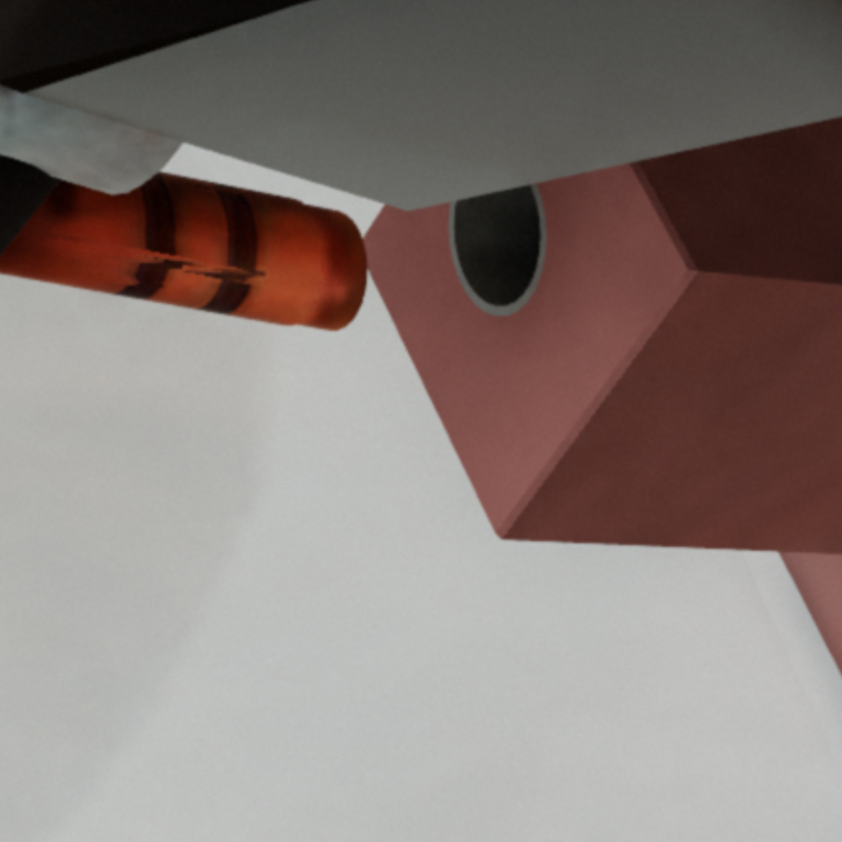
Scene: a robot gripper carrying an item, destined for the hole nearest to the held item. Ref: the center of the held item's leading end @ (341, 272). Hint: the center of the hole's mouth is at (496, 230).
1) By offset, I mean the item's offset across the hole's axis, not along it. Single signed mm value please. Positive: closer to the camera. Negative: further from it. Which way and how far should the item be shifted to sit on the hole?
-7

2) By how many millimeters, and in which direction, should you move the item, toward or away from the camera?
7 mm away from the camera

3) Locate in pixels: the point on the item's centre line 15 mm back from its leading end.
(157, 236)

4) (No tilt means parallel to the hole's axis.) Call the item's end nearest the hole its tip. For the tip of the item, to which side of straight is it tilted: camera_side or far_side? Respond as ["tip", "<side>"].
["tip", "camera_side"]

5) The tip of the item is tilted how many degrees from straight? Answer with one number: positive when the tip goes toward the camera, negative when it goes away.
+5°

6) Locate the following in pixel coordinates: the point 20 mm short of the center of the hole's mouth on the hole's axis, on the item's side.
(277, 208)

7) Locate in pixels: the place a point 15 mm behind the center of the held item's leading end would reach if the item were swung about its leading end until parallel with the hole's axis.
(163, 256)

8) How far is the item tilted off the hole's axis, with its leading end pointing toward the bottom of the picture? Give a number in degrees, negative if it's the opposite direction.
5

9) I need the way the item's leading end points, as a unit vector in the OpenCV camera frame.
[0.86, 0.15, 0.48]

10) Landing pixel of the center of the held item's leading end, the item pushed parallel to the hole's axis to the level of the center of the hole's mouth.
(548, 290)
